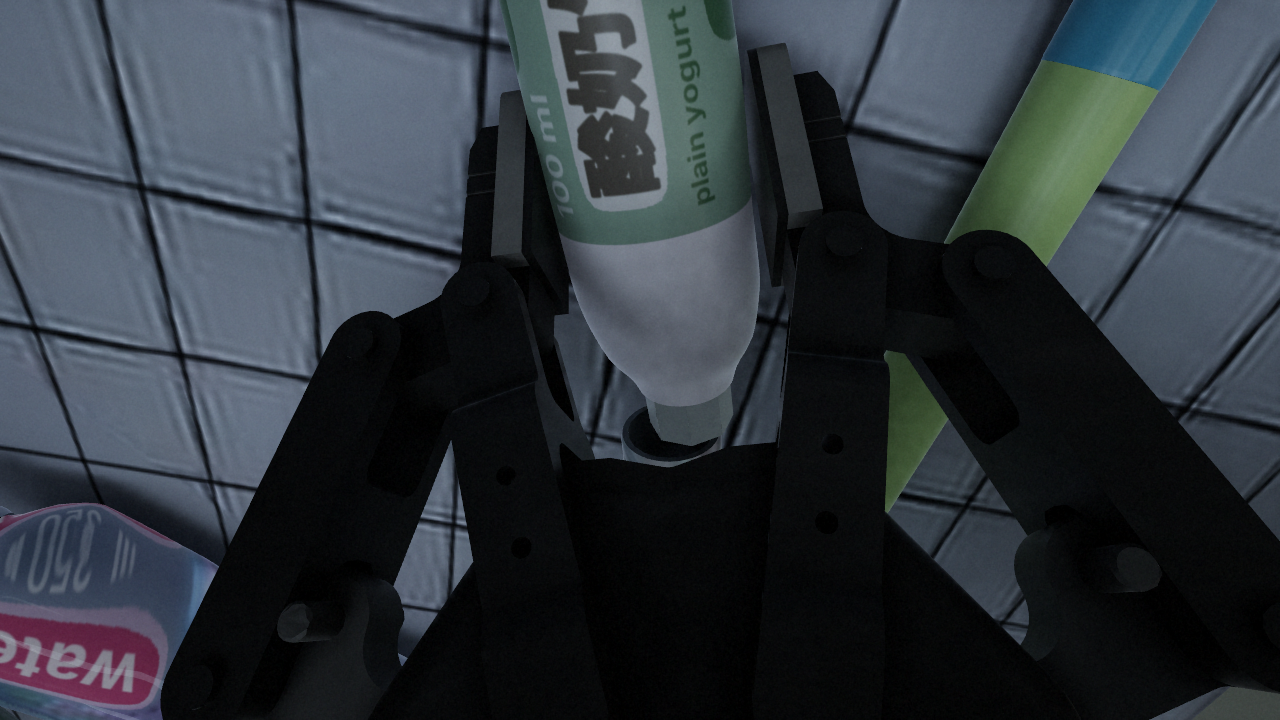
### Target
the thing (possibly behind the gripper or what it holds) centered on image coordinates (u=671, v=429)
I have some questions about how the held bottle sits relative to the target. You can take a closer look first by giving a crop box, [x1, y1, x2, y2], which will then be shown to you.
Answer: [490, 150, 910, 570]
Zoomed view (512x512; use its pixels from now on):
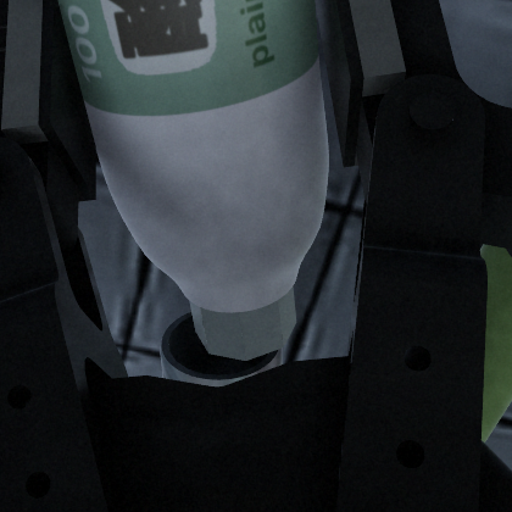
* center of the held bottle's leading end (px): x=245, y=327
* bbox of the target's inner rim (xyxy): [168, 310, 273, 375]
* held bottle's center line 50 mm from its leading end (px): x=205, y=88
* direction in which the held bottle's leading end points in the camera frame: [0.18, 0.83, 0.54]
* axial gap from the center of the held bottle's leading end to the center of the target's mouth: 5.1 mm
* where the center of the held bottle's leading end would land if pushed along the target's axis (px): x=246, y=347
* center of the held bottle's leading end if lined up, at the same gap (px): x=219, y=321
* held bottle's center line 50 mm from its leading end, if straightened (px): x=232, y=81
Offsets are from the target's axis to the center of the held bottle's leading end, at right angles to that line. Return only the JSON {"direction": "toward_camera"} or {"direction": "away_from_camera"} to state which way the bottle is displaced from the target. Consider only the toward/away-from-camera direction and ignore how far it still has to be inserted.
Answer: {"direction": "toward_camera"}
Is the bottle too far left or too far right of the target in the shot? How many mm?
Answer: Right, 5.2 mm
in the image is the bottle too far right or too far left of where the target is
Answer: too far right
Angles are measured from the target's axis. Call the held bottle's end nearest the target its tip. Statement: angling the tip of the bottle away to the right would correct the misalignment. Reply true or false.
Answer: false
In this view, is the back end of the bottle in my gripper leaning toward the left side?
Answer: Yes
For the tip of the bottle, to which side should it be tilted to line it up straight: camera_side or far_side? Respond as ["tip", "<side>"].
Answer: ["tip", "camera_side"]
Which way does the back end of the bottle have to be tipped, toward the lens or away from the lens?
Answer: Away from the lens
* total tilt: 5.5°
